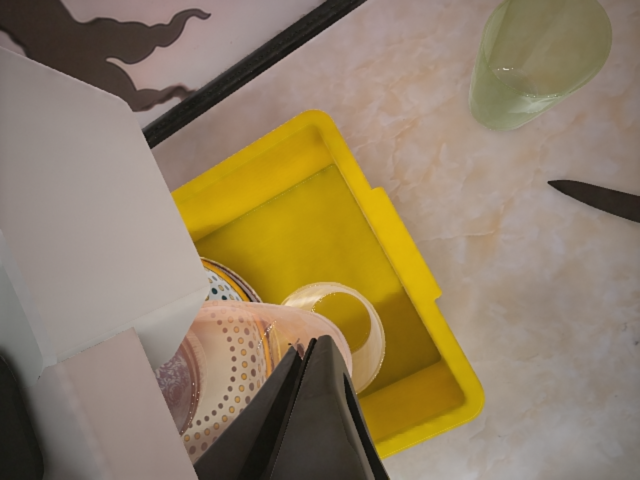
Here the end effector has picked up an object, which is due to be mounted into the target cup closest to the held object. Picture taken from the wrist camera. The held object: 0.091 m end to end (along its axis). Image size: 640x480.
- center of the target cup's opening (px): [325, 341]
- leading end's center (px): [302, 361]
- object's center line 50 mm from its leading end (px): [265, 385]
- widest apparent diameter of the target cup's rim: 115 px
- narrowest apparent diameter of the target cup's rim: 108 px
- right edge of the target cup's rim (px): [382, 343]
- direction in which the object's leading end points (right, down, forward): [0.31, 0.11, 0.95]
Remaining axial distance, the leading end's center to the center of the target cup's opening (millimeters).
Can't tell exactly from nearly end-on: about 25 to 52 mm. A look from the side would settle it.
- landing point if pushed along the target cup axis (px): [315, 347]
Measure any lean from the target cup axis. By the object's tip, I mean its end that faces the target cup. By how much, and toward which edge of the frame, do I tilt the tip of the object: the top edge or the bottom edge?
2° toward the top edge
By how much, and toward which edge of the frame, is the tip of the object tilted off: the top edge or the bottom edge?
2° toward the bottom edge
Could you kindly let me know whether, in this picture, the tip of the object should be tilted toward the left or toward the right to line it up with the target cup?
The tip should be tilted toward the left.
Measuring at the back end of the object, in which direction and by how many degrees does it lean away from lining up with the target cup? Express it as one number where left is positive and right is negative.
+7°
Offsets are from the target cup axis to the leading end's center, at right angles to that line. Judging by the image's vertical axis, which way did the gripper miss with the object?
Down
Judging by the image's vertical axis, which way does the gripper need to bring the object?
Up
